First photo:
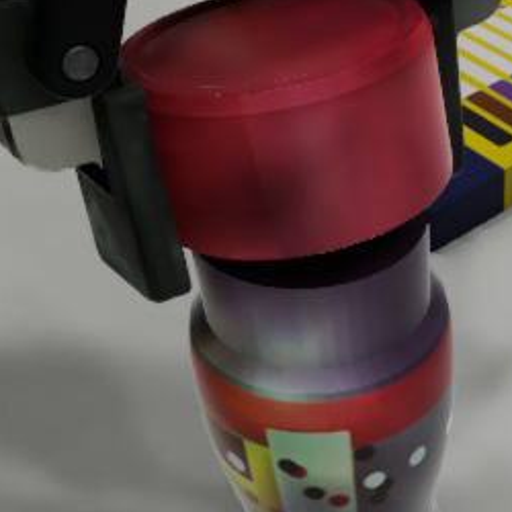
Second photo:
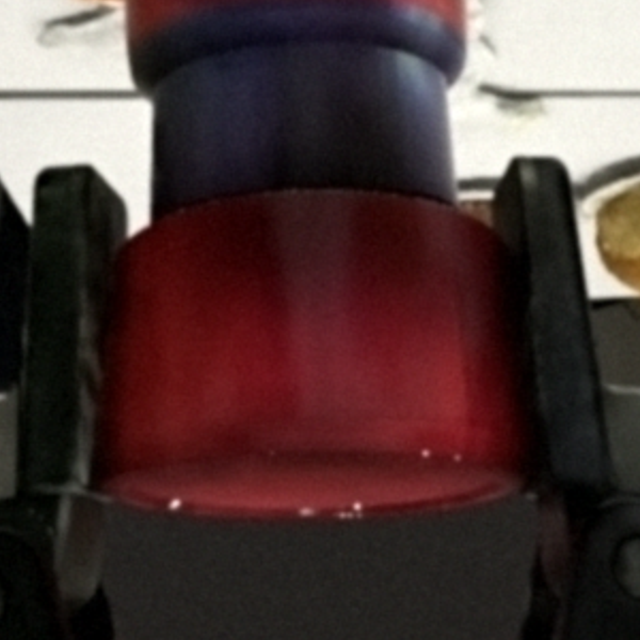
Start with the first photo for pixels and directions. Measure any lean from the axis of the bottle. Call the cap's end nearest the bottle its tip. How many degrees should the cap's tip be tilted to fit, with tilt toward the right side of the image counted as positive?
-7°
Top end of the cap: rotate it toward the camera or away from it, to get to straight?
Toward
